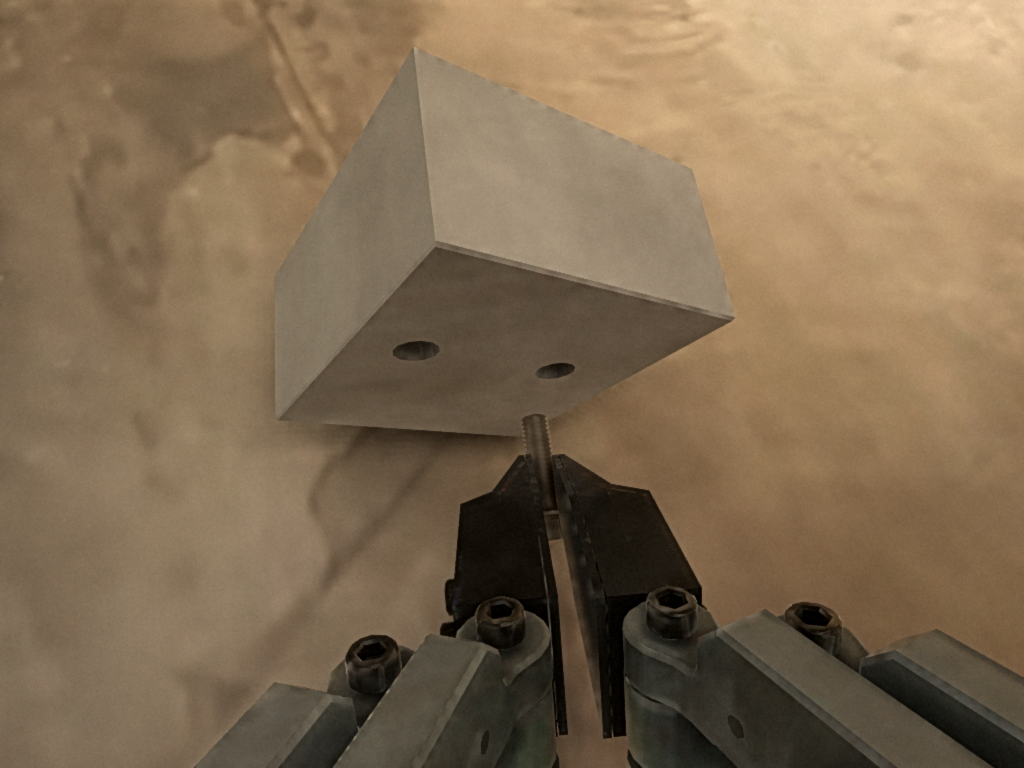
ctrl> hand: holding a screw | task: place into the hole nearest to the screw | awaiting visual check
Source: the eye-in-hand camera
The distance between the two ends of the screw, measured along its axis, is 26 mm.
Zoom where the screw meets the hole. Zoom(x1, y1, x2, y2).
zoom(380, 280, 630, 530)
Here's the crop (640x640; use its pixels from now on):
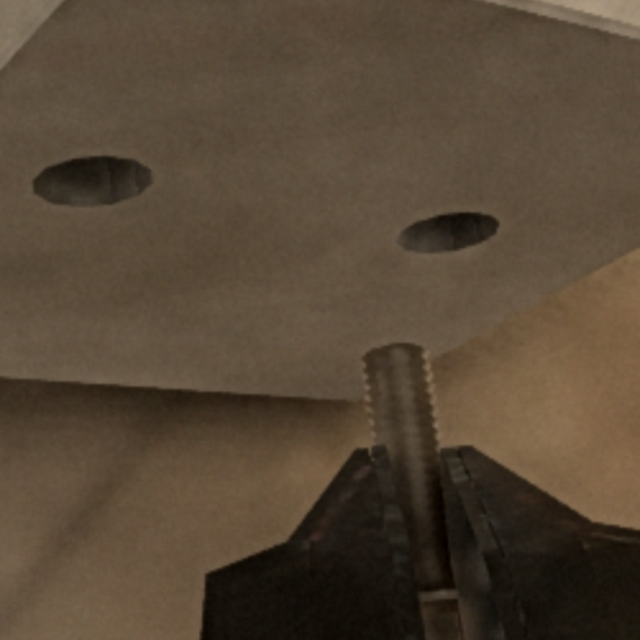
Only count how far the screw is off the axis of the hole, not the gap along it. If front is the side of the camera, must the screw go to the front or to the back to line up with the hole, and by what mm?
To the back, 3 mm.
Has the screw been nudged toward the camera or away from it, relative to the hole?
Toward it
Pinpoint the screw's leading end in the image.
[393, 351]
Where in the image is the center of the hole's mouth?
[448, 233]
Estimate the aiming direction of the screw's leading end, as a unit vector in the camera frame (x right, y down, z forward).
[-0.13, -0.93, 0.35]
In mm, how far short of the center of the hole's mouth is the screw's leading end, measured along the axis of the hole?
11 mm
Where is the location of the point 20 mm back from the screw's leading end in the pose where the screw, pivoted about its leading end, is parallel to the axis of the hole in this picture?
[431, 589]
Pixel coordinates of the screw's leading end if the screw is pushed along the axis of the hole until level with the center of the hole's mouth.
[374, 232]
